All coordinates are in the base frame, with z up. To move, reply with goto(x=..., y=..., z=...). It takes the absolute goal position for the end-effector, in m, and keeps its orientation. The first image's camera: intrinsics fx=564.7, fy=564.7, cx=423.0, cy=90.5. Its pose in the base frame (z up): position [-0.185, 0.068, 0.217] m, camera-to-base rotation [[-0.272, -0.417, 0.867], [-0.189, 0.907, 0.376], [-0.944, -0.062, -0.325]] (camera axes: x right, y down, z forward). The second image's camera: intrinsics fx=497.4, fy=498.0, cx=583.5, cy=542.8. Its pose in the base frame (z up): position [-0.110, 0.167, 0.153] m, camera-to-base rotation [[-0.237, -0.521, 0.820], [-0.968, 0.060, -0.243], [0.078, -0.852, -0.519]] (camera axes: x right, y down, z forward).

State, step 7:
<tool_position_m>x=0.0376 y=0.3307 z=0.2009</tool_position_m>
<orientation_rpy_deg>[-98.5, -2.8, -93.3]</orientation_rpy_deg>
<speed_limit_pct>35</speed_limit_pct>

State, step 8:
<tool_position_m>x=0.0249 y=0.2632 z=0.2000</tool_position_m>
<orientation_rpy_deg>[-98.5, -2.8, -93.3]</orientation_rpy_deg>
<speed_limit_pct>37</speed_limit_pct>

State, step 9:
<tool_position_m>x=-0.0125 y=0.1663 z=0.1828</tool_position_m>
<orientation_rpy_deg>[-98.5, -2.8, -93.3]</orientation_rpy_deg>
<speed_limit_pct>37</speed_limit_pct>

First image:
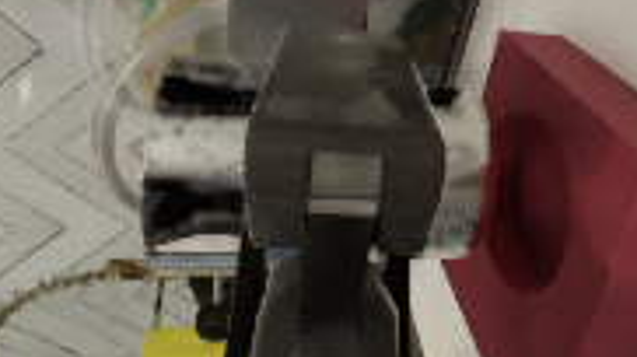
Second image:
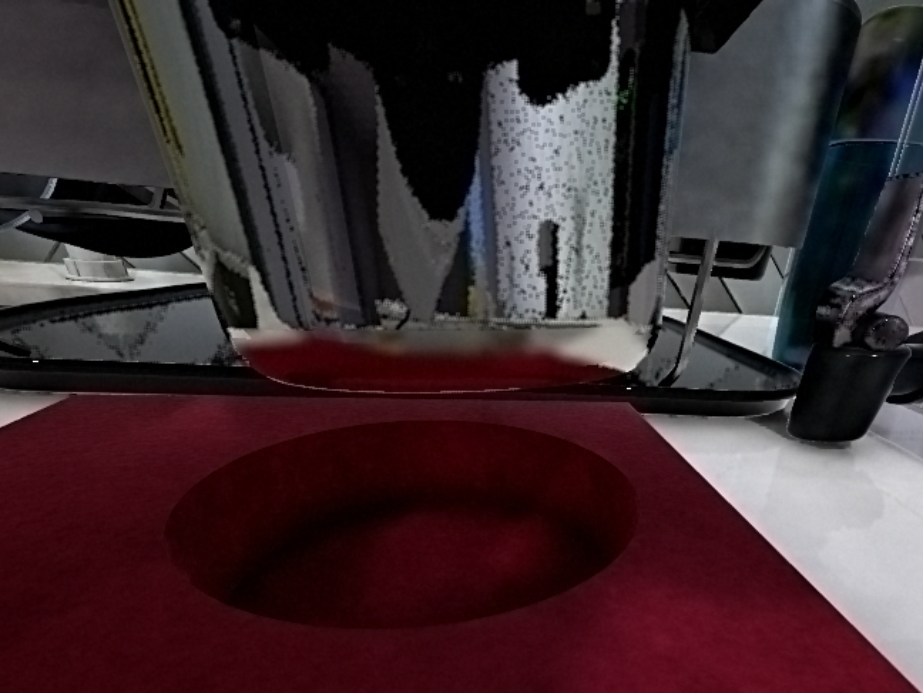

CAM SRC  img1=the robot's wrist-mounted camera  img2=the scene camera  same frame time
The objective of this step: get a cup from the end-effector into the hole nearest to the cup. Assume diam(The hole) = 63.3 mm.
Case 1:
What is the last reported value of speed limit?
37%
